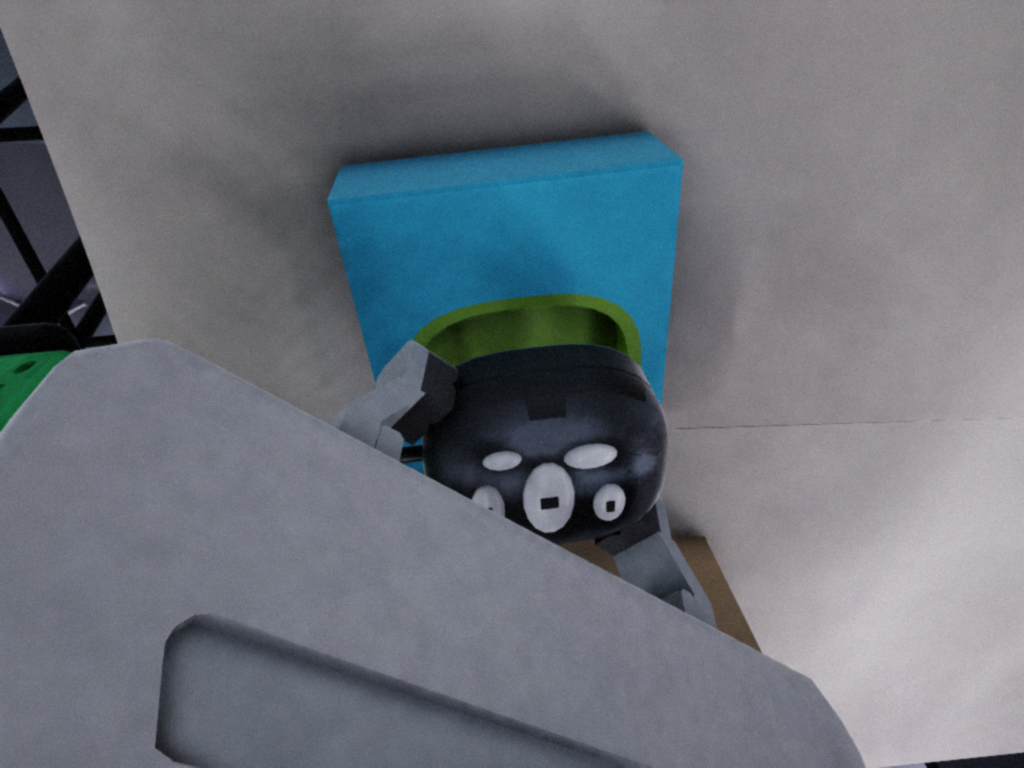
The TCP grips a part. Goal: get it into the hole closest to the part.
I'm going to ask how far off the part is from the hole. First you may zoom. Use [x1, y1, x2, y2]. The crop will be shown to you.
[280, 180, 700, 600]
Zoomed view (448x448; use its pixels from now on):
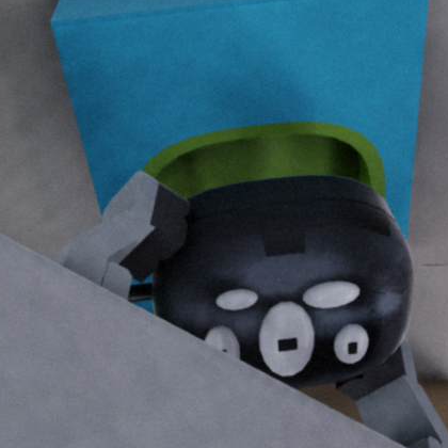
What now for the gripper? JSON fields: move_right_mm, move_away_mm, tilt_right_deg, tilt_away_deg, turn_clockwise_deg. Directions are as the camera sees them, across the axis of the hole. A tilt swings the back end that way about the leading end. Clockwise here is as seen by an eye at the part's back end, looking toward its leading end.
{"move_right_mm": -1.0, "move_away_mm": 0.9, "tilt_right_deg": 1, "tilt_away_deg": 3, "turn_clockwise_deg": 0}
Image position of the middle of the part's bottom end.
(274,258)
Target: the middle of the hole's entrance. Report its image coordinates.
(261,218)
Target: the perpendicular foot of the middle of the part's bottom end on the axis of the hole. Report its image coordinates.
(271,261)
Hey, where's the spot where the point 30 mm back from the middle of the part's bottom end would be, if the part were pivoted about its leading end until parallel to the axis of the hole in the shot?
(293,337)
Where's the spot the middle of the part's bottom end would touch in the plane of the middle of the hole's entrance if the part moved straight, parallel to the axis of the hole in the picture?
(264,215)
